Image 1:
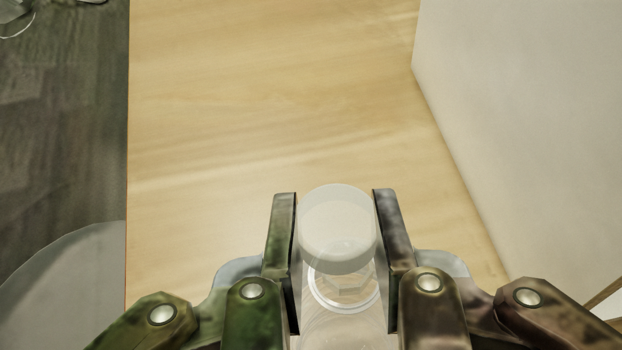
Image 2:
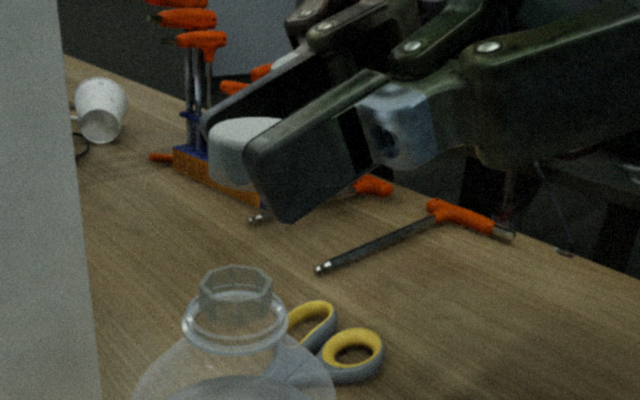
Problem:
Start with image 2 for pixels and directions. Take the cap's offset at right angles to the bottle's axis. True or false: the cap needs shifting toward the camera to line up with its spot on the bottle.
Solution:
False

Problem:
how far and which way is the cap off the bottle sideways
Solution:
6 mm right
